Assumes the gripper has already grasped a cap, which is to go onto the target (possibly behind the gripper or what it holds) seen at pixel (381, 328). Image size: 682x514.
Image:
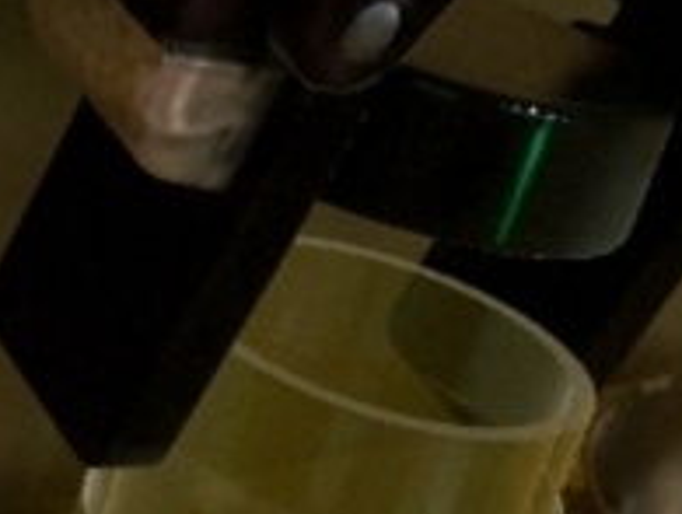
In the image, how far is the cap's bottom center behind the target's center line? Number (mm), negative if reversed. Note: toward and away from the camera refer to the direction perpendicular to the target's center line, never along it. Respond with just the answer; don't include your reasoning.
6

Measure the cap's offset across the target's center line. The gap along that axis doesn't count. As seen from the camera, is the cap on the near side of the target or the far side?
far

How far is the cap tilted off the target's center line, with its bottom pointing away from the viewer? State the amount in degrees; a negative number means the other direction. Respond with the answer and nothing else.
-1.7

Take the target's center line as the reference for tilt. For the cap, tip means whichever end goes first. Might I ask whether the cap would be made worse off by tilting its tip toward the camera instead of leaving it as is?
Yes
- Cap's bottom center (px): (381, 148)
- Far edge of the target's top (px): (403, 259)
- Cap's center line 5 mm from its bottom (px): (401, 94)
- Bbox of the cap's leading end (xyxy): [137, 53, 625, 260]
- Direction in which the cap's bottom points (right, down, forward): [-0.28, 0.87, 0.41]

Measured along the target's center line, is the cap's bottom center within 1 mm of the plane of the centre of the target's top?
No
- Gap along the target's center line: 13 mm
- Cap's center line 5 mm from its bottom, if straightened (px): (400, 94)
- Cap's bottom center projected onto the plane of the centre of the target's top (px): (334, 288)
